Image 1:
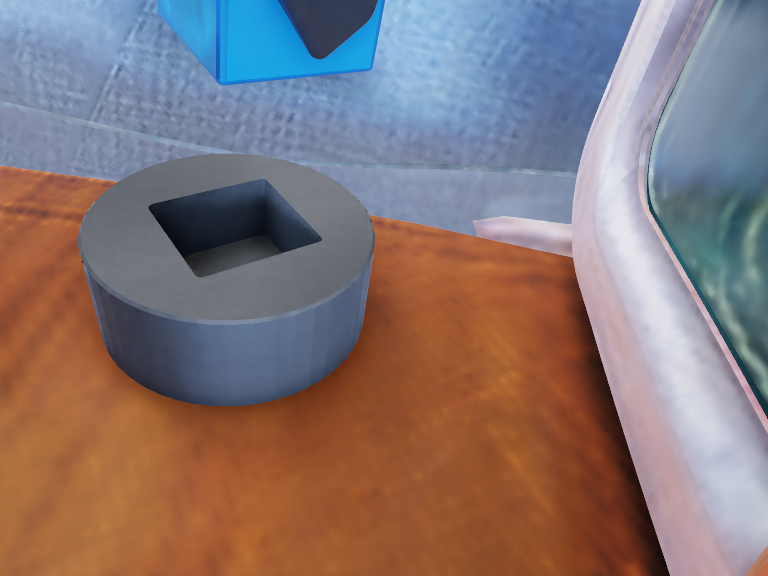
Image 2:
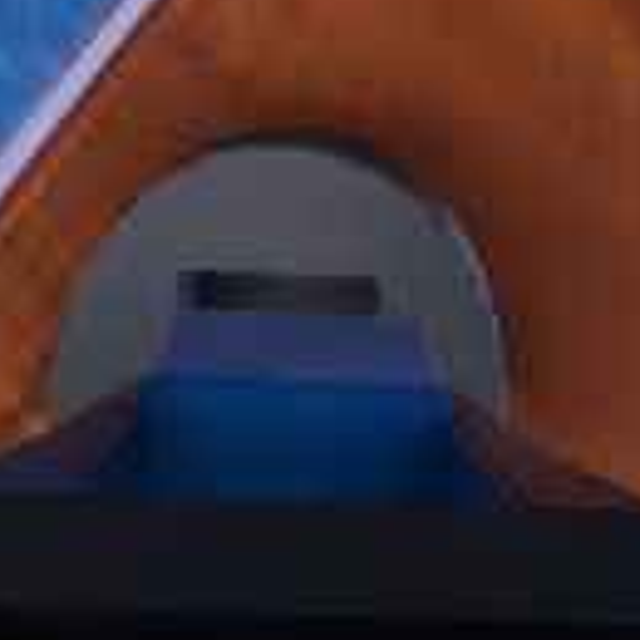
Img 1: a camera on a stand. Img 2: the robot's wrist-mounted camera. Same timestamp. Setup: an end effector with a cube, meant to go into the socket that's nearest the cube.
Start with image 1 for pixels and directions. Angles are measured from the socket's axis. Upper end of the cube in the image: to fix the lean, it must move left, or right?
left
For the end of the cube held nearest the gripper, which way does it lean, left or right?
right
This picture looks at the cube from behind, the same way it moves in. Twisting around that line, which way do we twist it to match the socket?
Counterclockwise.
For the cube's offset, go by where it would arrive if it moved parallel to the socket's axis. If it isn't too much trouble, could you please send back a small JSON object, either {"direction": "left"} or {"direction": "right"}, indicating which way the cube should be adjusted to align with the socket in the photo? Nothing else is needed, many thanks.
{"direction": "left"}
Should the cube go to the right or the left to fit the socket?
It should go to the left.
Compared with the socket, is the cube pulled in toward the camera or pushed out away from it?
Pulled in
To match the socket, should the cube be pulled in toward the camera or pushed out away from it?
Pushed out
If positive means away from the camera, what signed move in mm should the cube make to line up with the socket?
+4 mm
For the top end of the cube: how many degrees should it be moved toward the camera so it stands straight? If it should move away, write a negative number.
-3.6°
